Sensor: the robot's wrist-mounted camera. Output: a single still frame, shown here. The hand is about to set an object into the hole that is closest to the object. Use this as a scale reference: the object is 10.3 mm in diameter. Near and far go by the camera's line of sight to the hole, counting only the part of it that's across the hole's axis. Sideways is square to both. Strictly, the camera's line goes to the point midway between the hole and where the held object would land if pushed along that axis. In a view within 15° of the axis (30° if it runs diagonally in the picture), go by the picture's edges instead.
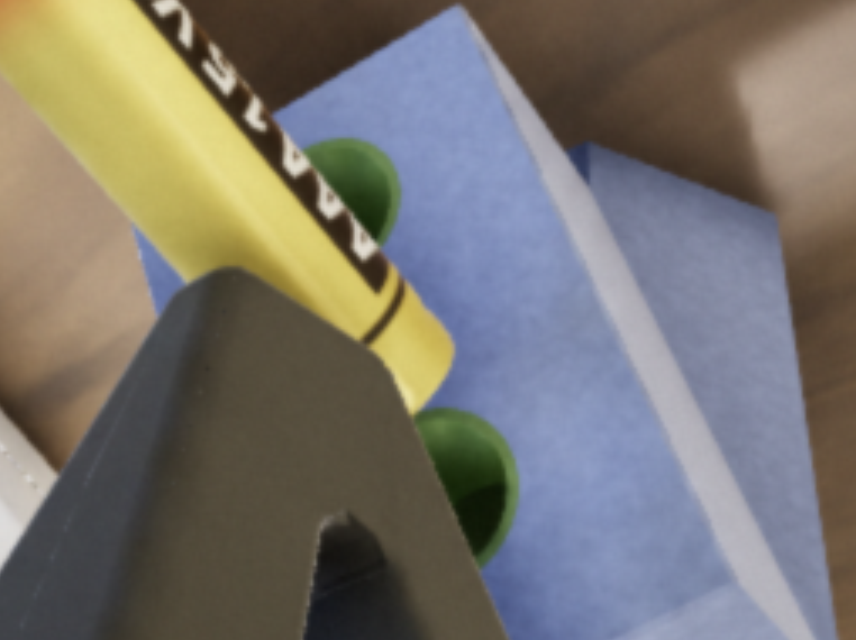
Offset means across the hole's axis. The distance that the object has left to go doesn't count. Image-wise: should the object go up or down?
Down
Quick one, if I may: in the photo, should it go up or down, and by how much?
Down, 4 mm
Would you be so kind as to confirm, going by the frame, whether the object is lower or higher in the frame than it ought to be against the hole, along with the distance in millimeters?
Higher, 4 mm
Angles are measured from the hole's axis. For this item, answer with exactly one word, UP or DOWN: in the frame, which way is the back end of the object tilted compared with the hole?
UP
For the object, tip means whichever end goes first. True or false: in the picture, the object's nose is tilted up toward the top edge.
False
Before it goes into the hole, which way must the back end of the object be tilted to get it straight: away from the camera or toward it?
The back end must be tilted 29° toward the camera.
